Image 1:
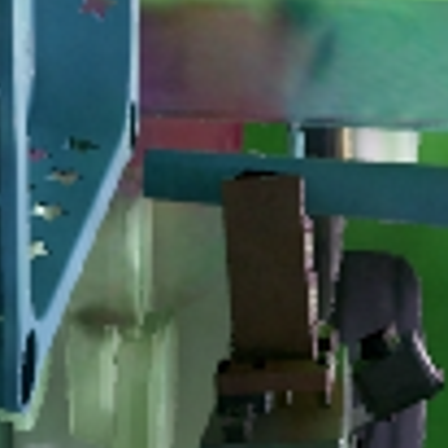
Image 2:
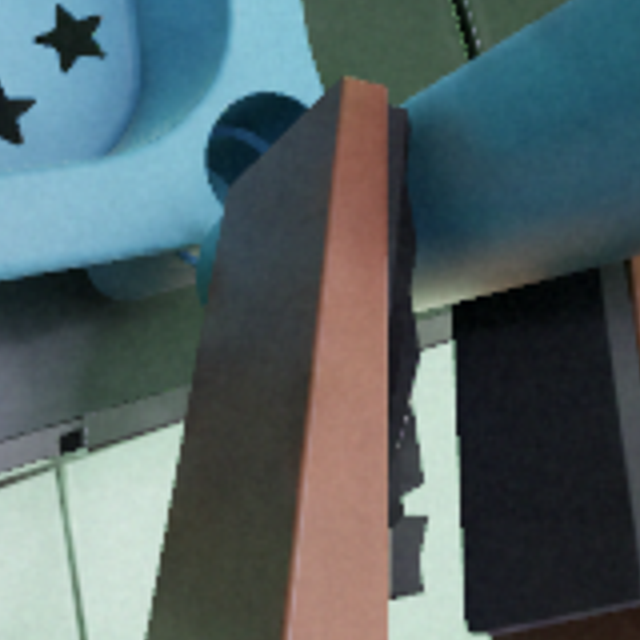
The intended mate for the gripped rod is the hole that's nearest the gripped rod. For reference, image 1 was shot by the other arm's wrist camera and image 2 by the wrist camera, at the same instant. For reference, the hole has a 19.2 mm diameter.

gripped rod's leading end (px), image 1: [143, 173]
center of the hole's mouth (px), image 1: [132, 124]
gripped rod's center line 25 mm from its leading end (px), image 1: [214, 178]
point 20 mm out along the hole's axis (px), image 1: [189, 128]
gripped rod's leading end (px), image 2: [258, 274]
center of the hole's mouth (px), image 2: [273, 159]
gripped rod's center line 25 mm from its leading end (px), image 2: [349, 235]
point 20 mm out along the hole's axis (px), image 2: [335, 118]
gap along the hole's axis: 5 mm
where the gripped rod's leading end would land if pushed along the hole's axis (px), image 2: [244, 281]
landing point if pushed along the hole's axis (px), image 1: [129, 172]

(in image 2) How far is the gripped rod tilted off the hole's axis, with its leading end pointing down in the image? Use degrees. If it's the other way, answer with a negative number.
-1

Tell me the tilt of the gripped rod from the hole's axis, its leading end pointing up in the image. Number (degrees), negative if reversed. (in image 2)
+1

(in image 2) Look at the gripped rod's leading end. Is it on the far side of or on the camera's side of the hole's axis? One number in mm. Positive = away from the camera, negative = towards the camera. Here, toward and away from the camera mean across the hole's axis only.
-11

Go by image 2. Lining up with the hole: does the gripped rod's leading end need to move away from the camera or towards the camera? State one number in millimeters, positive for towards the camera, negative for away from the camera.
-11

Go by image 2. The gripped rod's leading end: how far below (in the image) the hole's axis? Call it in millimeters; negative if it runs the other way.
+12

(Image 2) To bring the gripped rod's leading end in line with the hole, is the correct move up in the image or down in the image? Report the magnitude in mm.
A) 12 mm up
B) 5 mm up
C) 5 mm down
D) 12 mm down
A
